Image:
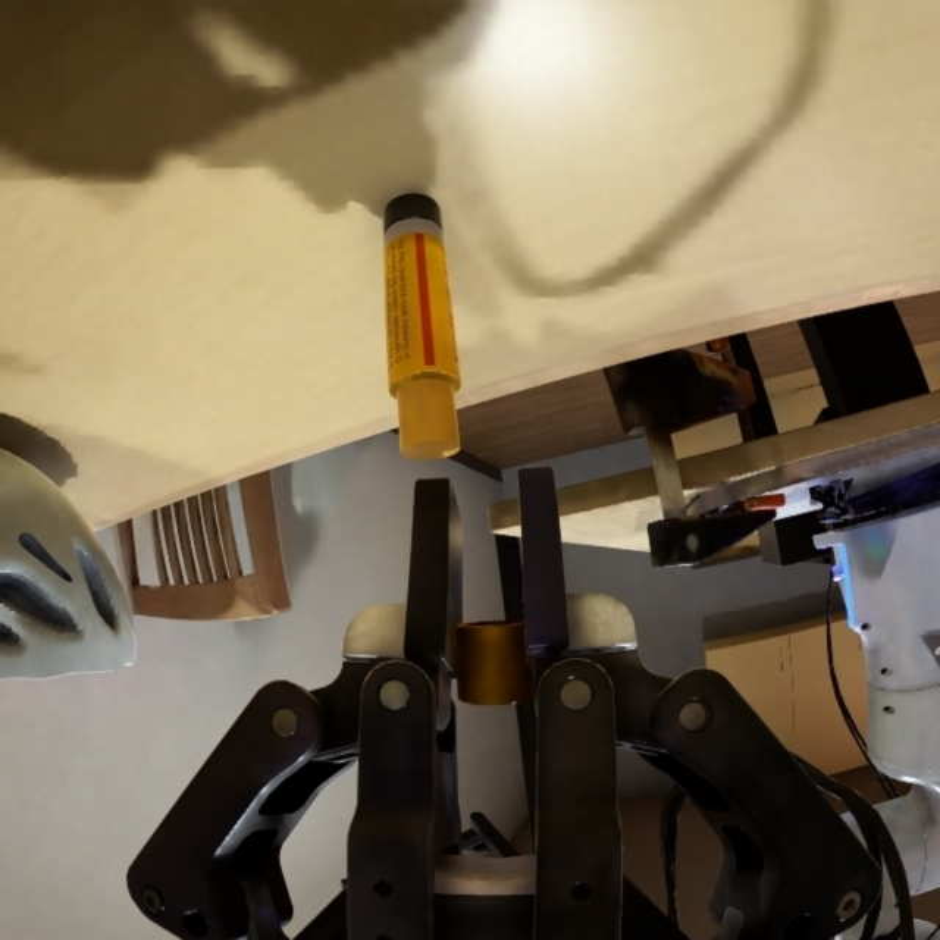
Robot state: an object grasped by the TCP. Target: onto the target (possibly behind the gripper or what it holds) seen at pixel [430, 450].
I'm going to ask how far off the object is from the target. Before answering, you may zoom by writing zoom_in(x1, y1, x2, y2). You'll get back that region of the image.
zoom_in(260, 430, 630, 800)
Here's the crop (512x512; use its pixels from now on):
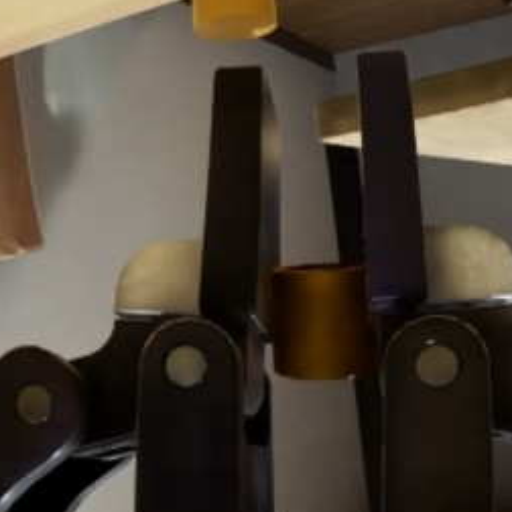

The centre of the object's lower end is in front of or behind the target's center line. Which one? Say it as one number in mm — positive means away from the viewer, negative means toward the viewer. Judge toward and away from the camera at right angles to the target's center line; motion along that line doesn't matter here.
8

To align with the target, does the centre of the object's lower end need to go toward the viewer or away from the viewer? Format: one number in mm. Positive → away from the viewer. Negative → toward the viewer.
-8

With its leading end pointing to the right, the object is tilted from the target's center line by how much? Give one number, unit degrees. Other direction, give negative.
4

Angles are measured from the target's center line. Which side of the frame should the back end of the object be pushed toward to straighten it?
Right
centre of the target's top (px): [236, 28]
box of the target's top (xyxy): [194, 14, 277, 40]
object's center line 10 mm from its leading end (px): [325, 334]
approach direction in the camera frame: [-0.11, -0.96, 0.26]

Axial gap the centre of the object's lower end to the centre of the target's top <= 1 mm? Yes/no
no
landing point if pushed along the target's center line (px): [294, 38]
